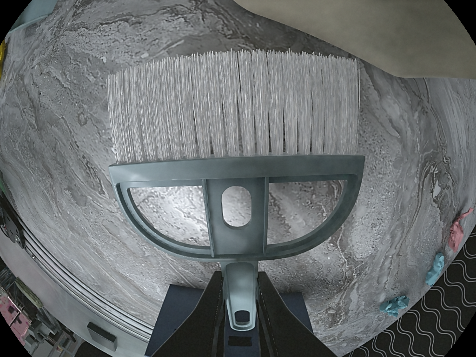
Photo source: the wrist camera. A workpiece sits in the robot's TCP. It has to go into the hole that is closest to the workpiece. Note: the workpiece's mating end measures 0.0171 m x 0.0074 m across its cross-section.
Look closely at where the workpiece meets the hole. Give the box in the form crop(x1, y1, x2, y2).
crop(190, 257, 290, 357)
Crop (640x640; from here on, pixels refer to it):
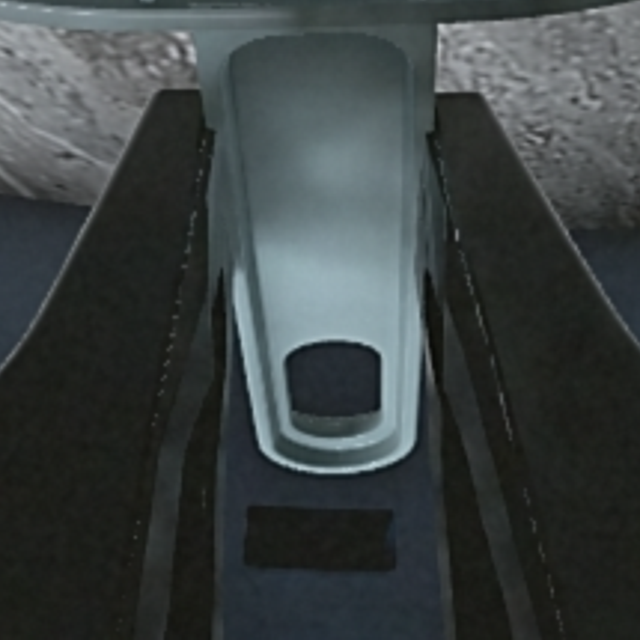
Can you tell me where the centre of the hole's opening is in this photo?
[320, 539]
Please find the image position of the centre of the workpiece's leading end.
[339, 448]
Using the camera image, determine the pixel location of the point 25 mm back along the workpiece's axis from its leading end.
[330, 349]
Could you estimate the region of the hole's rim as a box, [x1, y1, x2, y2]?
[242, 504, 397, 571]
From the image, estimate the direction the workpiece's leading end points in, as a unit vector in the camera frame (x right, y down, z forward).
[0.05, 0.94, 0.33]
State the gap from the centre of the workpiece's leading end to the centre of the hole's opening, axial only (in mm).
25.6 mm
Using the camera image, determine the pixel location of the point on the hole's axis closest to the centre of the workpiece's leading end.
[338, 461]
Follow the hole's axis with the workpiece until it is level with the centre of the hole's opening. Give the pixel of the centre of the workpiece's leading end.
[321, 527]
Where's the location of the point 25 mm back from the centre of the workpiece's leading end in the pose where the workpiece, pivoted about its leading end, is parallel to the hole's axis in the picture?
[362, 343]
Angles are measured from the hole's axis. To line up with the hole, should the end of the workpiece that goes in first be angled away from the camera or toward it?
toward
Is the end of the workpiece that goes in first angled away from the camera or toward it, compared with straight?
away
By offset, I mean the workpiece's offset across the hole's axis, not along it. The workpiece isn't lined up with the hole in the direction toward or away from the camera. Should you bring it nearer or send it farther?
Nearer
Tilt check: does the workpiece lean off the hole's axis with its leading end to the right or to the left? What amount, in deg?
right, 7°
